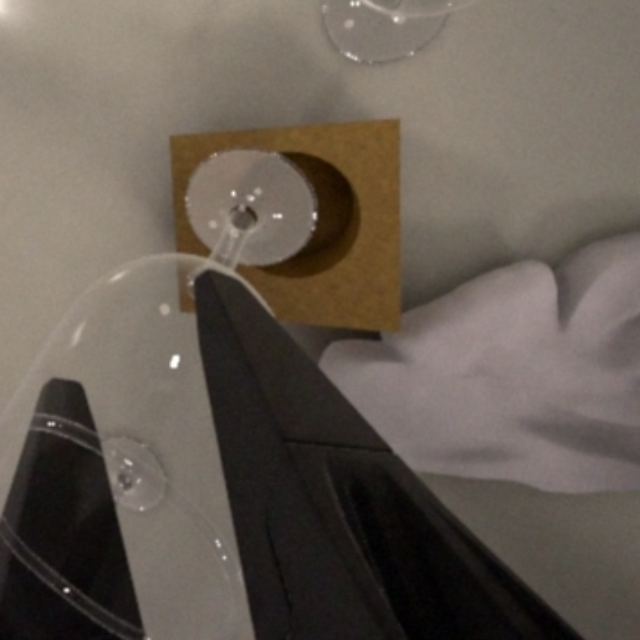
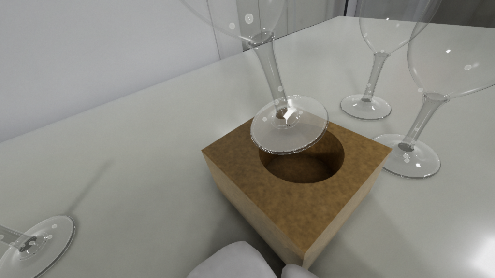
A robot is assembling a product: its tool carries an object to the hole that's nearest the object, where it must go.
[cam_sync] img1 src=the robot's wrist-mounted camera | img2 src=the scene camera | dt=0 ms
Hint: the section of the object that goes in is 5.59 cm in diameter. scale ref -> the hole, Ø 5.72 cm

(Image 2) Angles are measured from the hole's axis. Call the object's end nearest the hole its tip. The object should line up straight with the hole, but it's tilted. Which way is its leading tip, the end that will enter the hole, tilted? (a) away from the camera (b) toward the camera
a
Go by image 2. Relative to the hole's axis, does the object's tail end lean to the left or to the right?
left
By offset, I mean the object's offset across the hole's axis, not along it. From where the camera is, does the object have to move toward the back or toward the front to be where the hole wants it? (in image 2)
front
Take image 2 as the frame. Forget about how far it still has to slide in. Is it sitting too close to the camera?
No
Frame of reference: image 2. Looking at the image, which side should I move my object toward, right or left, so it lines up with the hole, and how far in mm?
Right, 8.9 mm
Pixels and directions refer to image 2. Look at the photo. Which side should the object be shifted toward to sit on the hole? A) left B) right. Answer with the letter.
B
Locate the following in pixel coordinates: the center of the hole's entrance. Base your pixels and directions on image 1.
x=288, y=216
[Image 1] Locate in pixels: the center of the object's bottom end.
x=247, y=207
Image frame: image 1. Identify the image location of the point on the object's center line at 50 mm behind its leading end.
x=221, y=266
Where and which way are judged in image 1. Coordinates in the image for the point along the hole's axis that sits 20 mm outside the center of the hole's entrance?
x=286, y=224
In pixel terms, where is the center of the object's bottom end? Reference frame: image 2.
x=287, y=123
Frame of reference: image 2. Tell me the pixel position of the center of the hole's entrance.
x=299, y=148
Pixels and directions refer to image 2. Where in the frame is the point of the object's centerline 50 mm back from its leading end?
x=267, y=62
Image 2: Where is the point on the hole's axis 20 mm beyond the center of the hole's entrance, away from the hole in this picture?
x=300, y=126
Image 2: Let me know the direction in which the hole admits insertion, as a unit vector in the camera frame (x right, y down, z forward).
[0.14, 0.73, 0.67]
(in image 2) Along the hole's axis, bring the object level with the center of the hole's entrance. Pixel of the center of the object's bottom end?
x=287, y=134
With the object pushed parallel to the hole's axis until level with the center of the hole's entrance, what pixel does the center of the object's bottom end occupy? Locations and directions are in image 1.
x=251, y=203
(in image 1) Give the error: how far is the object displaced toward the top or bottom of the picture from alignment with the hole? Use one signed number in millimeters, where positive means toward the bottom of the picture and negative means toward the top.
-4.6 mm
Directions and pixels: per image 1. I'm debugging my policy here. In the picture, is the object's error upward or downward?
Upward
